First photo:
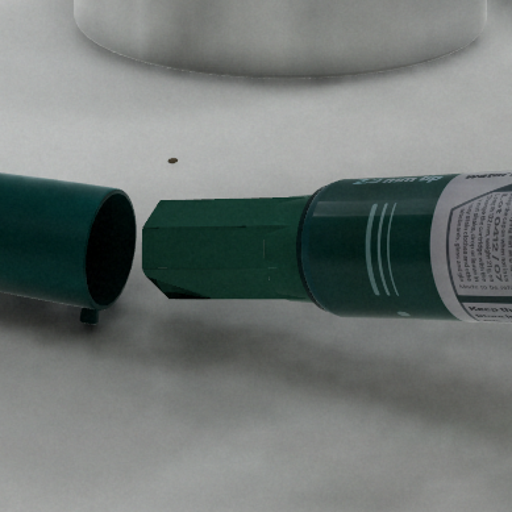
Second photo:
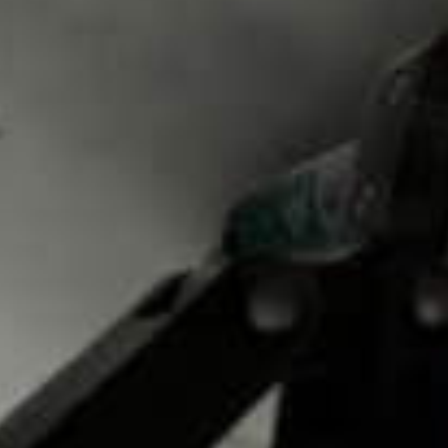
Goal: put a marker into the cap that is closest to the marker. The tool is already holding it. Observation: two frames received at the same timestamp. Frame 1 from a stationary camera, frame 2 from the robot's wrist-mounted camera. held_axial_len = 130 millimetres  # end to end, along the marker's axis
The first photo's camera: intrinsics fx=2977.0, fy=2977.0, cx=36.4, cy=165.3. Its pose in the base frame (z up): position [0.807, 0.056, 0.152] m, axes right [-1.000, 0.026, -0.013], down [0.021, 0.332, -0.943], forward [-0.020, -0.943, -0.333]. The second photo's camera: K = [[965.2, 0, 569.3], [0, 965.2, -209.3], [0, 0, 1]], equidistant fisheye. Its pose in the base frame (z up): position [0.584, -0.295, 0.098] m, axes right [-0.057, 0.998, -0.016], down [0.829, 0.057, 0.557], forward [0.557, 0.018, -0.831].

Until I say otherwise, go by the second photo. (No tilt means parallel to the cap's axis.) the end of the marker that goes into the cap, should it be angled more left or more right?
right
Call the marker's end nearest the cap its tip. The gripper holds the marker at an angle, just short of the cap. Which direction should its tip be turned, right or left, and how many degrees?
Right, 9 degrees
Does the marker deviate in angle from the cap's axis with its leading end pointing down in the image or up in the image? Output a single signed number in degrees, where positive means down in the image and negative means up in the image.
-13
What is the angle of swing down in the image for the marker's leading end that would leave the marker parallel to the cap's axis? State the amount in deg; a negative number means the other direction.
+13
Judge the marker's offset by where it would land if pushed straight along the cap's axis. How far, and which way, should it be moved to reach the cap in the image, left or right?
3.6 mm right
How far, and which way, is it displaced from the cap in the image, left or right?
3.6 mm left
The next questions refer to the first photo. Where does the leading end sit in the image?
(171, 250)
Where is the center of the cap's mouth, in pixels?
(110, 249)
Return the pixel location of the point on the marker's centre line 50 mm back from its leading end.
(462, 247)
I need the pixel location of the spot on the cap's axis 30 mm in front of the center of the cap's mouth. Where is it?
(296, 281)
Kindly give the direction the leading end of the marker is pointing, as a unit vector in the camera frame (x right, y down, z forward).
[-0.77, 0.03, 0.63]
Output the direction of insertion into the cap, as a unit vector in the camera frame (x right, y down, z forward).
[-0.89, -0.14, 0.44]
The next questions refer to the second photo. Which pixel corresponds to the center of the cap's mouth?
(259, 247)
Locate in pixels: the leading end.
(255, 229)
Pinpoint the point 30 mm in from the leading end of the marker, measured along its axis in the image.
(313, 212)
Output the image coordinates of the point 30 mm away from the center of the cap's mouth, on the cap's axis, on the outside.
(301, 197)
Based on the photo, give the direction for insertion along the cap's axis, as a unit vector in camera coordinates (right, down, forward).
[-0.53, 0.70, 0.48]
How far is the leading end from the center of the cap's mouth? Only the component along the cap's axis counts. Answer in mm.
8.4 mm
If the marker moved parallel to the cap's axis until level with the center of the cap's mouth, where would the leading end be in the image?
(244, 242)
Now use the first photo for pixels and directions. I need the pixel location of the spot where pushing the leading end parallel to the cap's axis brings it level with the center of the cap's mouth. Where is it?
(120, 241)
